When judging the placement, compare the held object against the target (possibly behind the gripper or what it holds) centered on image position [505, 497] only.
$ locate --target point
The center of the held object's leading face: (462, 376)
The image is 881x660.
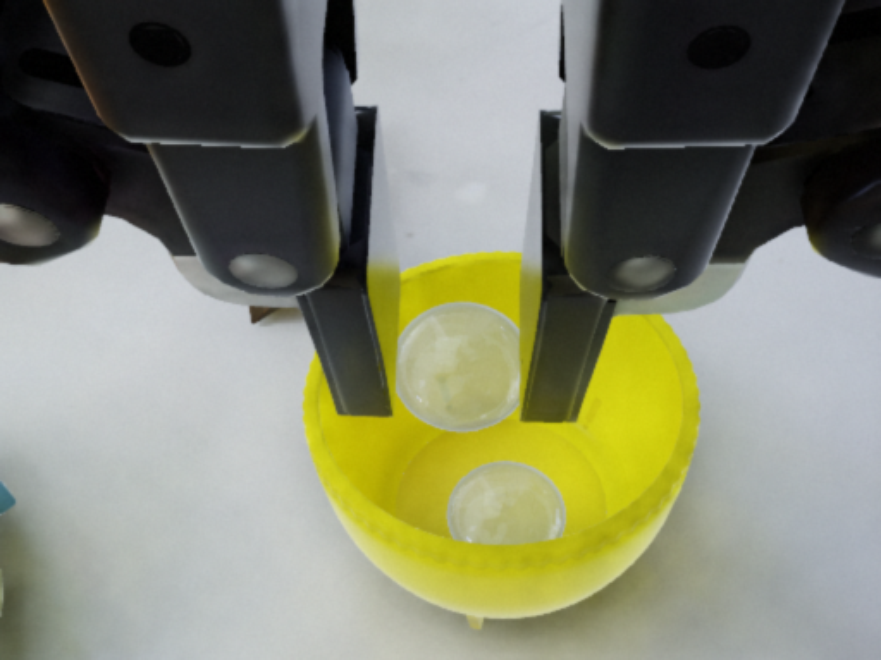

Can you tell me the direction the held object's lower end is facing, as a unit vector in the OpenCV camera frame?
[0.03, 0.64, 0.77]

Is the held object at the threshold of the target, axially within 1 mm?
no

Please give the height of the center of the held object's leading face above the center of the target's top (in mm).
33.8 mm

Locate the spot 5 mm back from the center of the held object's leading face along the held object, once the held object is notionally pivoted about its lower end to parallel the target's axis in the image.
(461, 351)

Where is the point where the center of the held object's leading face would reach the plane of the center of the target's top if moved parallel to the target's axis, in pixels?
(470, 508)

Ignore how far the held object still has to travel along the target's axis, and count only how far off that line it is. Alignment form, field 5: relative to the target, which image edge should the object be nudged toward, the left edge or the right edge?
Right edge

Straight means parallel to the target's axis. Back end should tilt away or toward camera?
away

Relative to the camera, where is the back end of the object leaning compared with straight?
Toward the camera

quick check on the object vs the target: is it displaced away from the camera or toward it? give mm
toward the camera, 1.9 mm

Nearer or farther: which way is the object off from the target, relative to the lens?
Nearer

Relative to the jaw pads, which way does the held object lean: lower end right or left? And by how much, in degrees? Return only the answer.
0 deg

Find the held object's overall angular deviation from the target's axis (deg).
3 deg
